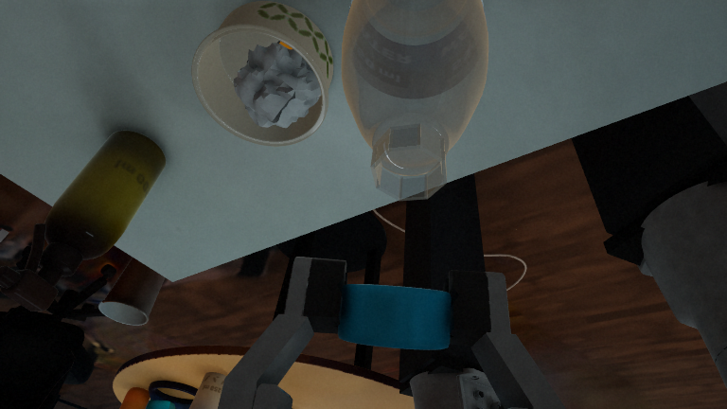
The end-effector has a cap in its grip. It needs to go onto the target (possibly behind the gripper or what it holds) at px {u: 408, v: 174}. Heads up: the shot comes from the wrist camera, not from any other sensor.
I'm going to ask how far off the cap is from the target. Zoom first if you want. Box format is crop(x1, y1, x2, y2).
crop(250, 20, 610, 380)
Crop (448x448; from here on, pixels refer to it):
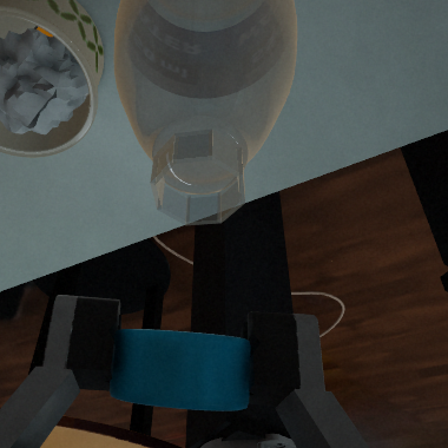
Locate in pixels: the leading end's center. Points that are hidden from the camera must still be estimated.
(182, 334)
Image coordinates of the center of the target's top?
(197, 193)
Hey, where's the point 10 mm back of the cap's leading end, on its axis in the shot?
(179, 379)
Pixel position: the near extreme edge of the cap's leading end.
(181, 330)
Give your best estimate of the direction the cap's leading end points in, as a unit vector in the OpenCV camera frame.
[0.08, -0.97, 0.23]
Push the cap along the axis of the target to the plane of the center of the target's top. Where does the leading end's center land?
(188, 219)
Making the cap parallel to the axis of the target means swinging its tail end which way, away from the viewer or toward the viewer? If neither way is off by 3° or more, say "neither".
toward
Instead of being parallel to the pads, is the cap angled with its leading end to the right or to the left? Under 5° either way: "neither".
neither
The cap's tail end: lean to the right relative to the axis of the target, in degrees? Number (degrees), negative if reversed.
0
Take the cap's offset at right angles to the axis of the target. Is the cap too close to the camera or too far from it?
Too far
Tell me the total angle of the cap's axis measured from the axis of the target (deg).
29
